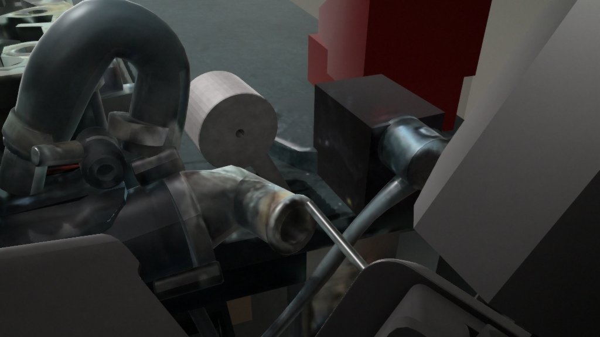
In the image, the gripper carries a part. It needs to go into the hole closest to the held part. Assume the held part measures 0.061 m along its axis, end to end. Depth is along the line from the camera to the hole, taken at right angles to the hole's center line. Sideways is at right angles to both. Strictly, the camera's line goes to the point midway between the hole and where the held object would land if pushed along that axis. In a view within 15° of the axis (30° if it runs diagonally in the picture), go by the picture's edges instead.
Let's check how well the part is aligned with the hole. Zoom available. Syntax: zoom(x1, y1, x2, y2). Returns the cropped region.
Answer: zoom(220, 80, 410, 270)
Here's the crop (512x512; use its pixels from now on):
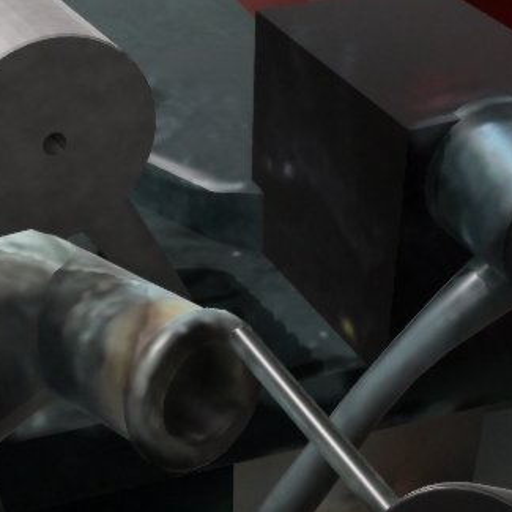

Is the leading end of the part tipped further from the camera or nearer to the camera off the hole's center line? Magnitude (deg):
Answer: 5 deg nearer

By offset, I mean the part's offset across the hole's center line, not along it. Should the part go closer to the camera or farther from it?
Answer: Closer

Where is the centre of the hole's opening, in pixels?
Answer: (54, 143)

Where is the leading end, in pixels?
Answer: (238, 334)

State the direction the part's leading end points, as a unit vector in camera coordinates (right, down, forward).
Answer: [-0.50, -0.54, 0.67]

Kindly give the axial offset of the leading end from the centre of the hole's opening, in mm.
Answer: 72

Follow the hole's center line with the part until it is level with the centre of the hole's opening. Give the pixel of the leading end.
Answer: (60, 149)

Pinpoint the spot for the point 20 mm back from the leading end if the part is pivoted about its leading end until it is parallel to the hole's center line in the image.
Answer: (306, 406)

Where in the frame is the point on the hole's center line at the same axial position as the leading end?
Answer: (232, 329)
